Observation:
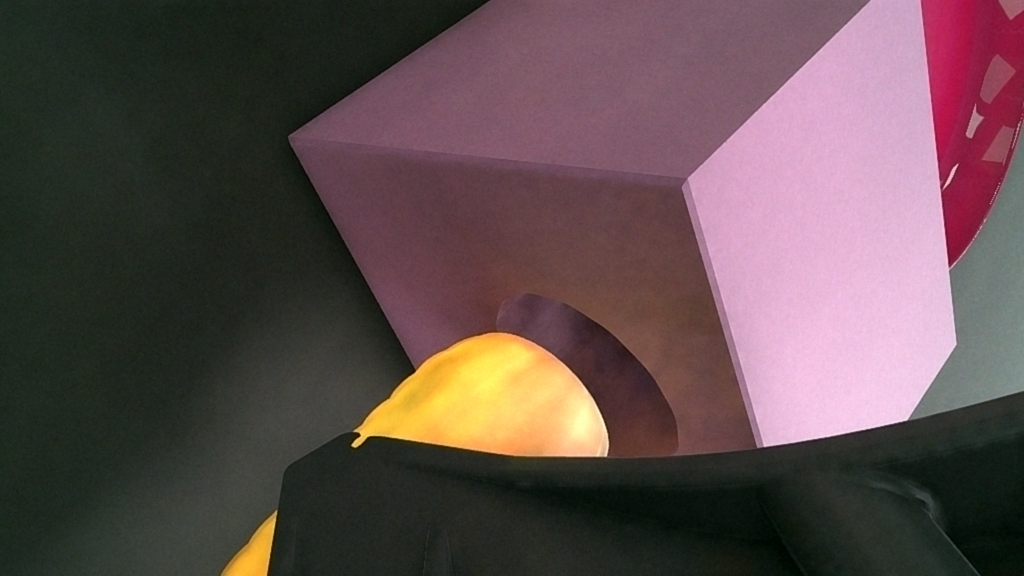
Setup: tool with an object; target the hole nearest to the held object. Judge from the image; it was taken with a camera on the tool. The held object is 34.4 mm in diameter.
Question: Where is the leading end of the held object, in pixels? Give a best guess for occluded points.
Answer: (565, 371)
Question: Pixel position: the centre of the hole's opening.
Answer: (581, 384)
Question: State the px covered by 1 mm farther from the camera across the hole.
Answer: 2.7
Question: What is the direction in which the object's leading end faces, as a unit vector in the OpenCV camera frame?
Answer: [0.69, -0.67, 0.26]
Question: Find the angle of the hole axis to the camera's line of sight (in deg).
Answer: 63
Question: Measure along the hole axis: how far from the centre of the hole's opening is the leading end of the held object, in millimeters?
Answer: 2.0 mm
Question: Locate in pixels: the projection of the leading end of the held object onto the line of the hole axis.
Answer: (574, 391)
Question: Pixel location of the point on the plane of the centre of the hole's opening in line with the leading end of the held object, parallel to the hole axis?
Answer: (573, 363)
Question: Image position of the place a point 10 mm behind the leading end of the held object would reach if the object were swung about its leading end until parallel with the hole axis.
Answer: (525, 412)
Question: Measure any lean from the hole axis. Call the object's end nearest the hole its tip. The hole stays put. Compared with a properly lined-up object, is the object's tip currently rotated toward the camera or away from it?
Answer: The tip is rotated 13° toward the camera.
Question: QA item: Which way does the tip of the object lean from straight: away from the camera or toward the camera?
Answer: The tip leans 13° toward the camera.
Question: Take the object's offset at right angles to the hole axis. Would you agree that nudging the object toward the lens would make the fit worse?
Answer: Yes
